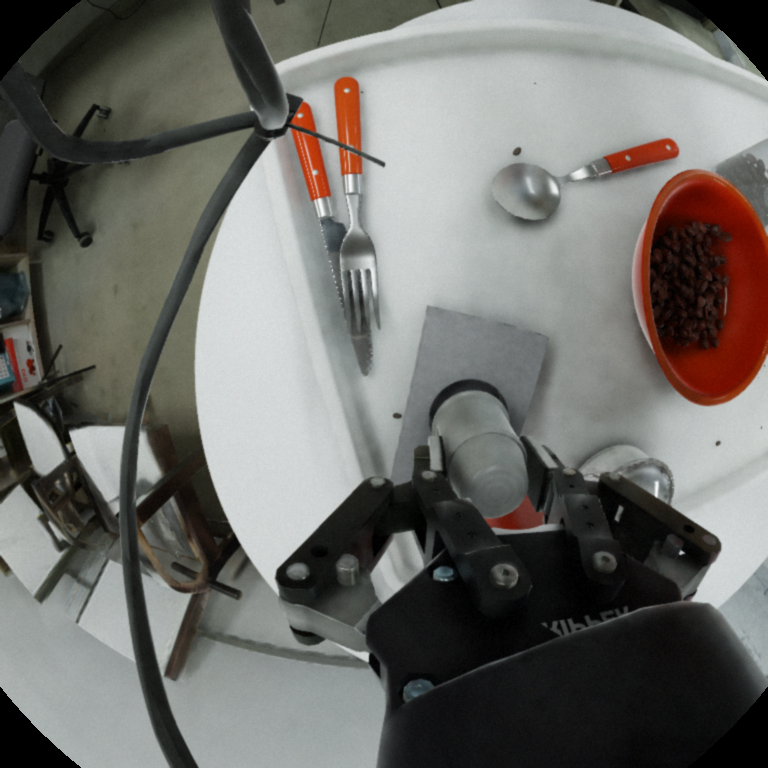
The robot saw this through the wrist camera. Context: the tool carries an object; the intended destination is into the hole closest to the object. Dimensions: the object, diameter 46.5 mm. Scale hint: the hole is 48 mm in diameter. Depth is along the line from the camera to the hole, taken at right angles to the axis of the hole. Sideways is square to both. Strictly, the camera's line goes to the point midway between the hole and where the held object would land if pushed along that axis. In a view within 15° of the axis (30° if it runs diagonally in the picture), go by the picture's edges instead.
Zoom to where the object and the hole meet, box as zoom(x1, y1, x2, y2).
zoom(380, 350, 580, 550)
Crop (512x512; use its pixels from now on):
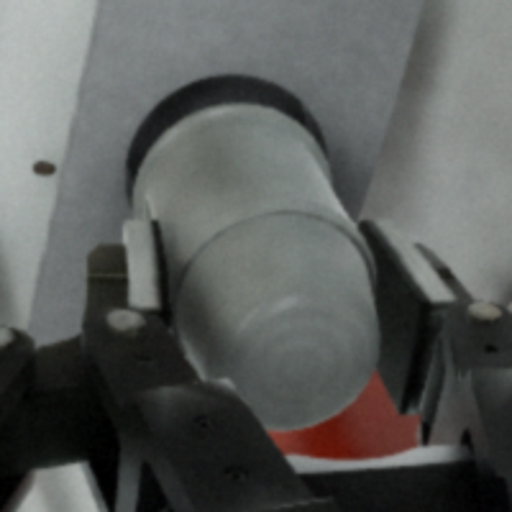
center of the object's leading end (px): (232, 198)
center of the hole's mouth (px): (228, 175)
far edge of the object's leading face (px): (259, 281)
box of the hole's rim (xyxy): [124, 74, 328, 267]
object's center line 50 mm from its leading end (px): (273, 304)
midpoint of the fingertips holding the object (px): (254, 265)
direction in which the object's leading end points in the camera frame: [0.09, -0.25, 0.96]
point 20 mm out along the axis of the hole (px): (239, 210)
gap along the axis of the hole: 3.2 mm
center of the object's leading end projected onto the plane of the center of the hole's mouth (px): (230, 193)
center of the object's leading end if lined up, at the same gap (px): (229, 180)
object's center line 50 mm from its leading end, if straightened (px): (266, 307)
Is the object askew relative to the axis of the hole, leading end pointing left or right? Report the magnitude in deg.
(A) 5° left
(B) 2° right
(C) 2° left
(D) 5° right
C
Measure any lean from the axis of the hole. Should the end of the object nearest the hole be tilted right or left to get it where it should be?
right
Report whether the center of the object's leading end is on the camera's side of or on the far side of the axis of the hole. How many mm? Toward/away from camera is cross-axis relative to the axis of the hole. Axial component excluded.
far side, 4.5 mm
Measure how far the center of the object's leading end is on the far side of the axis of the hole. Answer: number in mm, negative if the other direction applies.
4.5
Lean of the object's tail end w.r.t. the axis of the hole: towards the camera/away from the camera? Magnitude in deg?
0°
